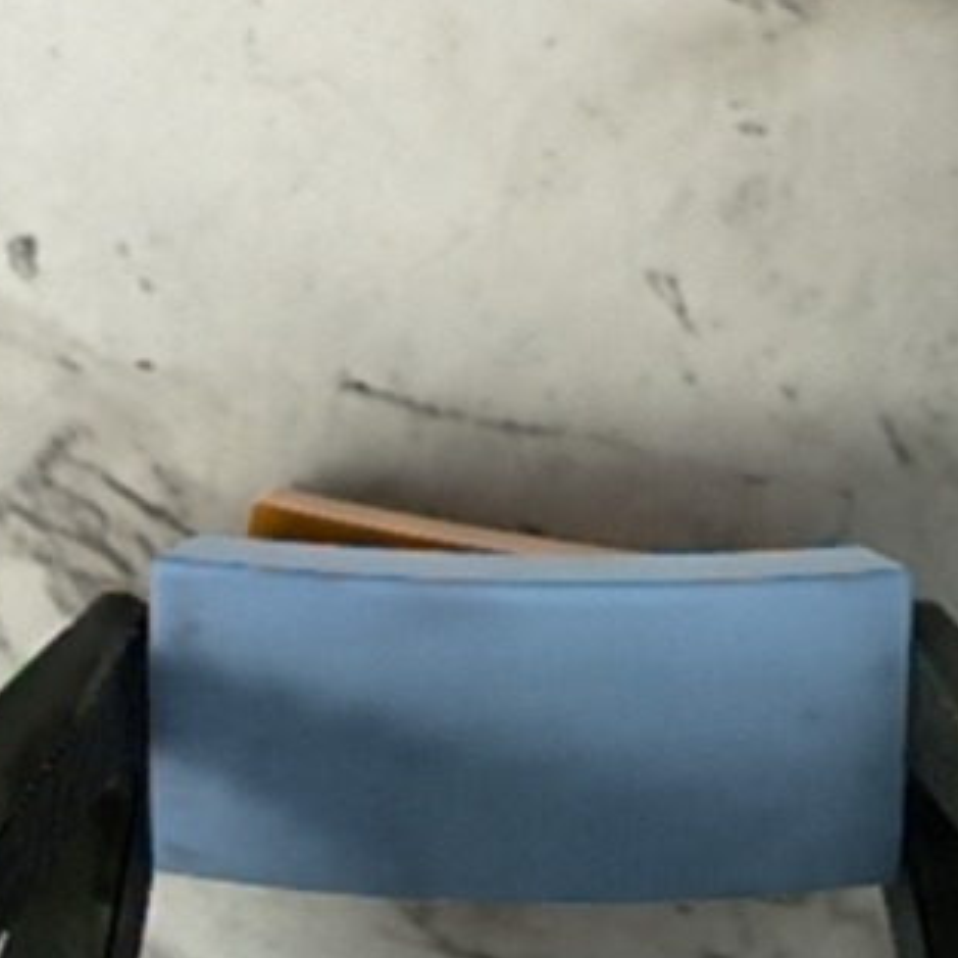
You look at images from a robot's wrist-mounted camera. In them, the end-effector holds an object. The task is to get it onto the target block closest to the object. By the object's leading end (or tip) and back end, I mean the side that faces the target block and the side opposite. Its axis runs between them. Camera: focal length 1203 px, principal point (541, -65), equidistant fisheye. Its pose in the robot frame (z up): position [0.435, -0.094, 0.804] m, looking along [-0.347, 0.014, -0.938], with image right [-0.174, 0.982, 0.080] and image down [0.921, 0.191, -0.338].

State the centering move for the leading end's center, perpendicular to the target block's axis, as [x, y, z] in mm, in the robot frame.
[1.6, 0.6, 0.0]
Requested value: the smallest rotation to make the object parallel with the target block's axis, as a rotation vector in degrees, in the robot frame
[-4, 0, 0]
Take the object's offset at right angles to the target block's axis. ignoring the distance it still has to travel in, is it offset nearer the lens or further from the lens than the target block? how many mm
nearer the lens, 1.7 mm
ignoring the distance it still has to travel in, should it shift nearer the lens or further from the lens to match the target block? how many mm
further from the lens, 1.7 mm
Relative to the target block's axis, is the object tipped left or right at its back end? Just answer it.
left
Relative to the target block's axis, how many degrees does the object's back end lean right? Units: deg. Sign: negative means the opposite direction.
-3.6
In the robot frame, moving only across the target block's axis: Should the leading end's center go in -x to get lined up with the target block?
no
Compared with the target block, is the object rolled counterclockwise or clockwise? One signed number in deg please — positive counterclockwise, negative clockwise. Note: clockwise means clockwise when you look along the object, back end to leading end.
9.0
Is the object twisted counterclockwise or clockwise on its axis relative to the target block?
counterclockwise
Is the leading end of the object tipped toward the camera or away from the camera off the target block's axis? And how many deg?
away, 1.4°
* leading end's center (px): (528, 703)
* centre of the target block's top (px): (526, 696)
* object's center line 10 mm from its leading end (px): (528, 735)
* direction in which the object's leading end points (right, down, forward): [-0.01, 0.35, 0.94]
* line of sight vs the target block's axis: 16.8°
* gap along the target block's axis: 7.8 mm
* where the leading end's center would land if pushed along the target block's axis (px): (522, 680)
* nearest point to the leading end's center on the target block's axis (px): (531, 719)
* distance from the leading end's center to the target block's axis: 1.7 mm
